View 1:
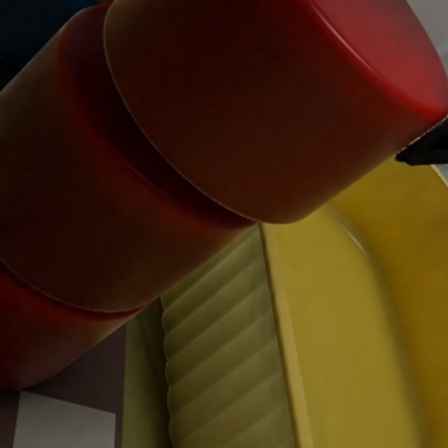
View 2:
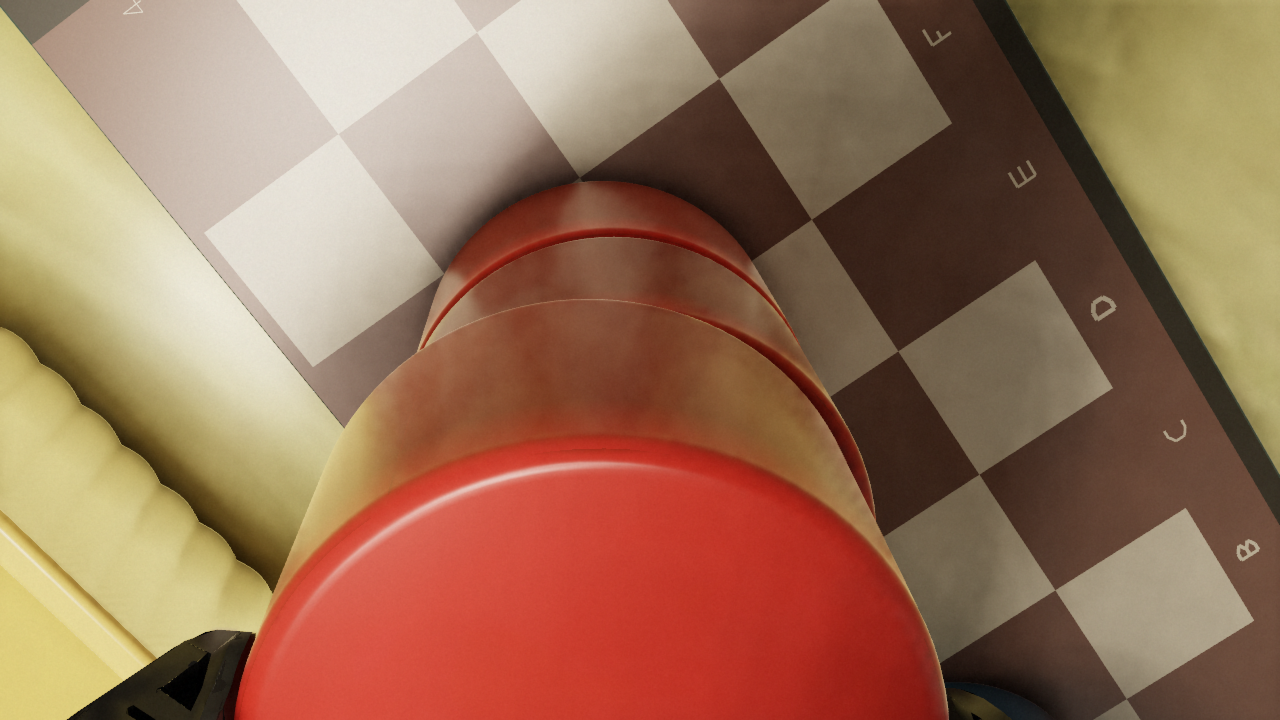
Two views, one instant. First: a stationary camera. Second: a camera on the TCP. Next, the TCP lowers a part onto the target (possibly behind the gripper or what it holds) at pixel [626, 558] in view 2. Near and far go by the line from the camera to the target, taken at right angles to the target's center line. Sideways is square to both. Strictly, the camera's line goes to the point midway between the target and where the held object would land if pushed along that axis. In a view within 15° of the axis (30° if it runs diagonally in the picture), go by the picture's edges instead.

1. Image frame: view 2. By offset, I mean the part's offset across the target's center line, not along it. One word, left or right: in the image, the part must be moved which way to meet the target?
right
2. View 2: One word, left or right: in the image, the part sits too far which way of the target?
left
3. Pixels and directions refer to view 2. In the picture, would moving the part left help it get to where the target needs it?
No
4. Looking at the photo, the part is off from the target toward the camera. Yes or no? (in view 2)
Yes
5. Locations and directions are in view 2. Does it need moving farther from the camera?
Yes.
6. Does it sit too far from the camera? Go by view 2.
No.
